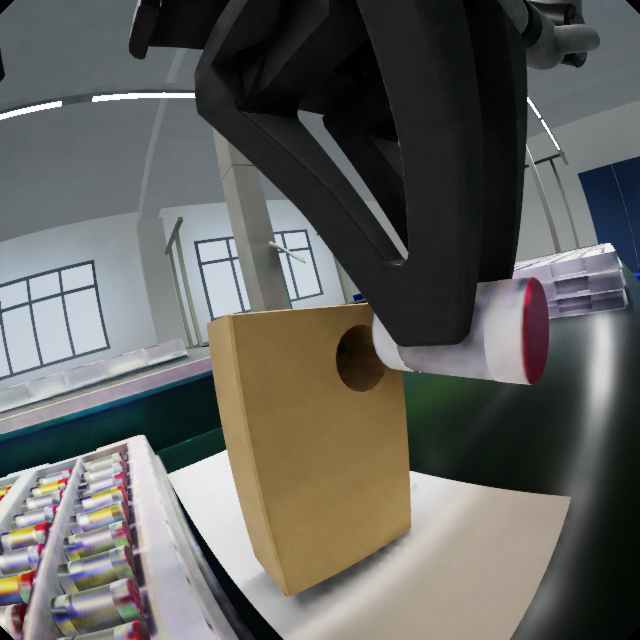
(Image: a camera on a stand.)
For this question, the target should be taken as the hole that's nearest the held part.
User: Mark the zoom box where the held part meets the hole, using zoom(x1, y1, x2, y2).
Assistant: zoom(250, 100, 640, 490)
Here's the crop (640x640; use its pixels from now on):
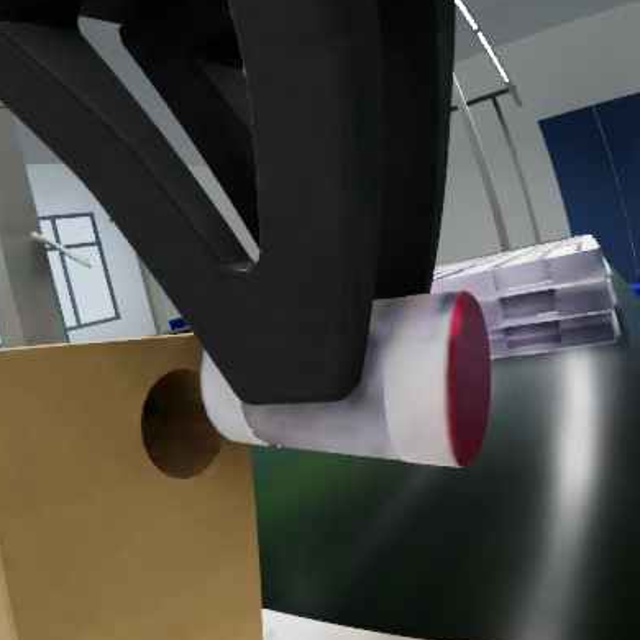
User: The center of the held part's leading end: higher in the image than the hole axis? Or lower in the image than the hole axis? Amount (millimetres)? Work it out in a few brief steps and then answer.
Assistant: Leading end at [243, 377], hole at [185, 423]
Gap along the axis ≈ 17.2 mm
Pushed straight in, it lands at [169, 384]
Its miss has a component of 40.1 px up in the image
Scale that way ≈ 5.76 px/mm
Offset = 40.1 / 5.76 = 7.0 mm
So: Higher, 7.0 mm
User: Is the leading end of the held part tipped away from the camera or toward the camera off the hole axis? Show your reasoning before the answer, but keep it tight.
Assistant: If it were straight, the held part would be seen about 47° from end-on
It's seen about 50° from end-on
Its tail end leans 50 - 47 = 3° away from the camera, so its leading end points toward the camera
So: Toward
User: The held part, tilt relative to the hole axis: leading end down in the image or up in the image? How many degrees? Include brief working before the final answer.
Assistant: Leading end at [243, 377]
30 mm back along its center line: [443, 379]
If it were straight, that would be at [439, 356]
The difference has a component of 22.3 px down in the image
At about 9.23 px/mm, that's 22.3 / 9.23 = 2.4 mm
Its tail end leans asin(2.4 / 30) = 5° that way, so its leading end points up in the image
So: Up, 5°
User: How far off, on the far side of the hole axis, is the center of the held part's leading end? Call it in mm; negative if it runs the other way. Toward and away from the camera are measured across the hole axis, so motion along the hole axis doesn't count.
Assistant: -3.3
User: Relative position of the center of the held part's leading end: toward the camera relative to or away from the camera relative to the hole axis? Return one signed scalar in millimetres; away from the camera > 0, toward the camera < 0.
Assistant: -3.3
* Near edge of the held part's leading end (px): [197, 377]
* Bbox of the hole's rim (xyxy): [140, 368, 225, 479]
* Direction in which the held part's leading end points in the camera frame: [-0.57, 0.01, 0.82]
